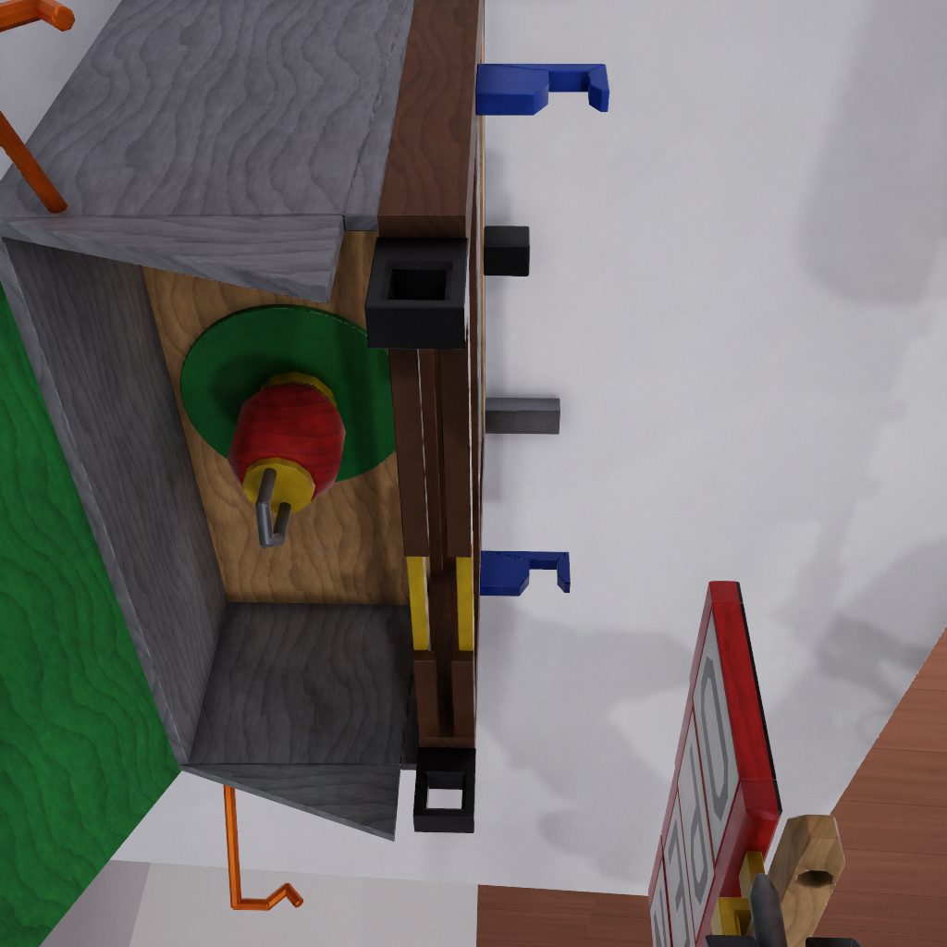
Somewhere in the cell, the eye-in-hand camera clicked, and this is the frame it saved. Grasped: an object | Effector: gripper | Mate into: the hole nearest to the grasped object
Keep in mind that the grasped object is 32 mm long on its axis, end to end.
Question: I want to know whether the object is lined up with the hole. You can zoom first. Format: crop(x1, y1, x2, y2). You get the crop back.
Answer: crop(620, 687, 880, 947)
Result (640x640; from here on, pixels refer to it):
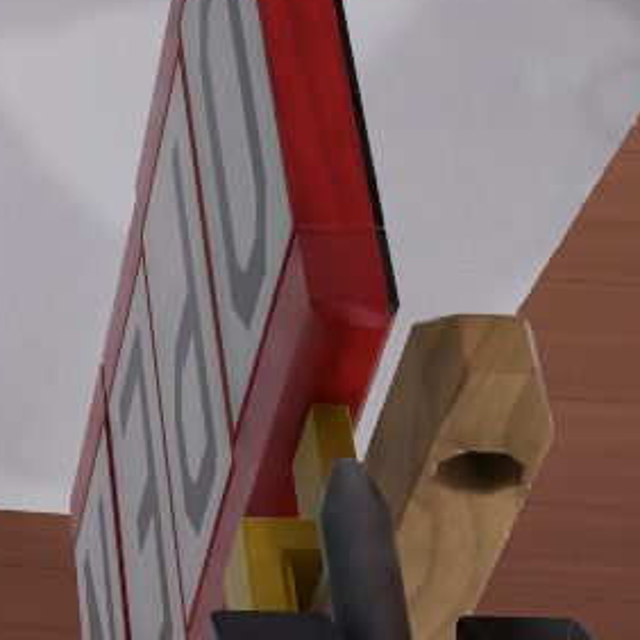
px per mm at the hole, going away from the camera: 6.1
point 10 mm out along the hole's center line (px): [504, 605]
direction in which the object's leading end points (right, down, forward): [0.02, -0.74, 0.67]
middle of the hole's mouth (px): [477, 472]
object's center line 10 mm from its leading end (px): [367, 600]
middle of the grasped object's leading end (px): [346, 461]
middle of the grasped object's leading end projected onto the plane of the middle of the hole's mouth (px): [342, 440]
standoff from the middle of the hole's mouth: 1.6 mm

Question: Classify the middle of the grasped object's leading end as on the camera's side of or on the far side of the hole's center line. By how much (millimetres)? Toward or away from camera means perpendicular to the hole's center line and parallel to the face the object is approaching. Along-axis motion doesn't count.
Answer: camera's side, 7.3 mm
